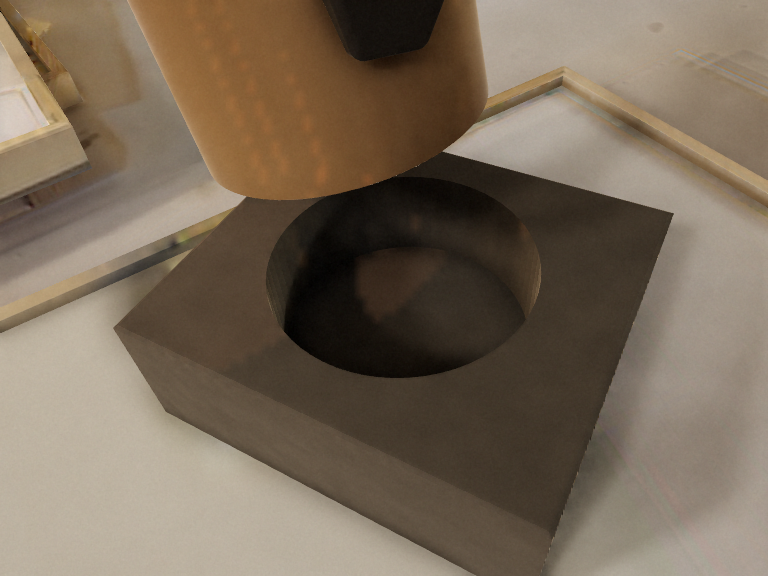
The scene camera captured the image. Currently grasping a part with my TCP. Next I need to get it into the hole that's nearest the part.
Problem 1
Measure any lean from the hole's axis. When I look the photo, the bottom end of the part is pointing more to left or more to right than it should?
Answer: right
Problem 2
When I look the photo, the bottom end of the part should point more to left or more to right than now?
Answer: left
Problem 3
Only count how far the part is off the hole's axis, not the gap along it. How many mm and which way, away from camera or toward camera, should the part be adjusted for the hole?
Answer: 19.9 mm toward the camera.
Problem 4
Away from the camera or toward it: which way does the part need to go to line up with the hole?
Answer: toward
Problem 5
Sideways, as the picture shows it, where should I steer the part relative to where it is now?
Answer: Further right
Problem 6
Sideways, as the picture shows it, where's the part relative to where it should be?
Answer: Too far left
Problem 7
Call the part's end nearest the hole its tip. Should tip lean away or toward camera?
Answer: away
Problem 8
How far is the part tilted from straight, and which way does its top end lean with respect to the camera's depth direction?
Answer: 8.3 degrees, top end away from the camera
